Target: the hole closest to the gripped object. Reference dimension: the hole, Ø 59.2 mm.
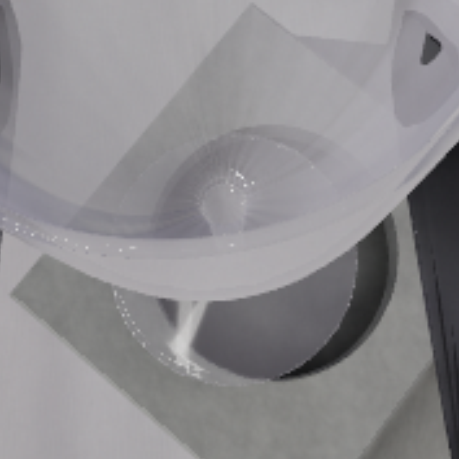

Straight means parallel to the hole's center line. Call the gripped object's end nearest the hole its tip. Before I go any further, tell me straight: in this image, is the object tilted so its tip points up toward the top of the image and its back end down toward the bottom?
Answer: No
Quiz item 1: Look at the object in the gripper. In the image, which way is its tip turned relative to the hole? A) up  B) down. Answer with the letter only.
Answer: B
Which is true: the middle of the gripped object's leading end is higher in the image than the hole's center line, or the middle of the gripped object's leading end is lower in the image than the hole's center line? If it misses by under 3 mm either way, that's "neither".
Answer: neither
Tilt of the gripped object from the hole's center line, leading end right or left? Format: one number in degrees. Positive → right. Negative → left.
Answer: +1
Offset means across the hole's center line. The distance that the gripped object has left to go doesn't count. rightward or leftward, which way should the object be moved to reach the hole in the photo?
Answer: rightward
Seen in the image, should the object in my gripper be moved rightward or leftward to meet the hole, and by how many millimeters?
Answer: Rightward, 9 mm
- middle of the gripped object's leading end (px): x=232, y=255
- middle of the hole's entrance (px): x=272, y=249
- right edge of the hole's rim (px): x=398, y=248
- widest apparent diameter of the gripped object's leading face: 251 px
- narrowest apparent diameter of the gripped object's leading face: 246 px
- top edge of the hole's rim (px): x=270, y=124
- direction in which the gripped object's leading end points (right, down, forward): [0.04, 0.35, 0.94]
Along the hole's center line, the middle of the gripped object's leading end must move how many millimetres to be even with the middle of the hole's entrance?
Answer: Can't tell exactly when looking along the axis: about 0 to 26 mm. A look from the side would help.
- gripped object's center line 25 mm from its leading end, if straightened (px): x=232, y=247
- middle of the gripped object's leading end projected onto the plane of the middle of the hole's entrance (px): x=232, y=258
